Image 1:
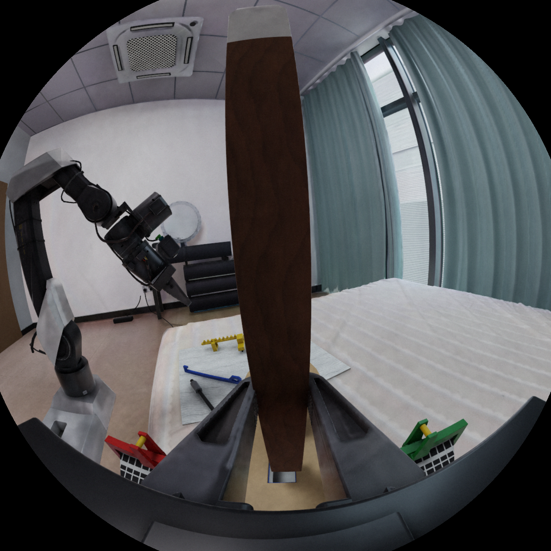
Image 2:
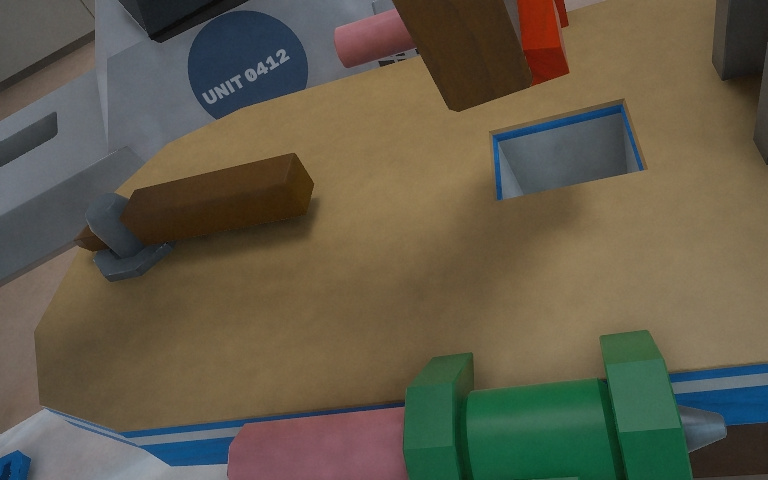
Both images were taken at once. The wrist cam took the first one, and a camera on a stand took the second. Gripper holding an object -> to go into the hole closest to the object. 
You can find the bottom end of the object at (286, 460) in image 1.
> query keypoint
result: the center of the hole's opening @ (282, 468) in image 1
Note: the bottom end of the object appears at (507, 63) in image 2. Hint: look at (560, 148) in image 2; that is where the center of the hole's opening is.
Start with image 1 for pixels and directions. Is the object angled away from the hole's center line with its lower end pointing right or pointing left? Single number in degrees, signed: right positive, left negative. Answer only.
-1
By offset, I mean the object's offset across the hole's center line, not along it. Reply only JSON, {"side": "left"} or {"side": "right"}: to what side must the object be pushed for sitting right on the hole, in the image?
{"side": "left"}
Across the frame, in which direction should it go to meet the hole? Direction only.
left
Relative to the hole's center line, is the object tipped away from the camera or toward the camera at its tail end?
Toward
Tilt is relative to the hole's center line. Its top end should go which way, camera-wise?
Away from the camera.
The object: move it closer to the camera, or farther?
Farther
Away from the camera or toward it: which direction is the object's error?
Toward the camera.
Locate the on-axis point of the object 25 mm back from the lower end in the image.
(285, 448)
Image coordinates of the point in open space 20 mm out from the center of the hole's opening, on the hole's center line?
(280, 459)
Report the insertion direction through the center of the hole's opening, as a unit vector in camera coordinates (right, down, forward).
[0.08, 0.98, 0.17]
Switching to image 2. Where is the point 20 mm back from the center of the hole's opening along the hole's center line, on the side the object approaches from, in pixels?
(545, 75)
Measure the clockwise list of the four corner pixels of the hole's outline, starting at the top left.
(489, 131), (623, 99), (646, 168), (494, 200)
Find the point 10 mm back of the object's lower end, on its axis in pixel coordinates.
(489, 19)
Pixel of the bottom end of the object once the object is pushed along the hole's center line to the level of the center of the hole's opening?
(534, 170)
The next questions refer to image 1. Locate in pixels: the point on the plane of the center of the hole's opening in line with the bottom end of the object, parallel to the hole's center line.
(288, 474)
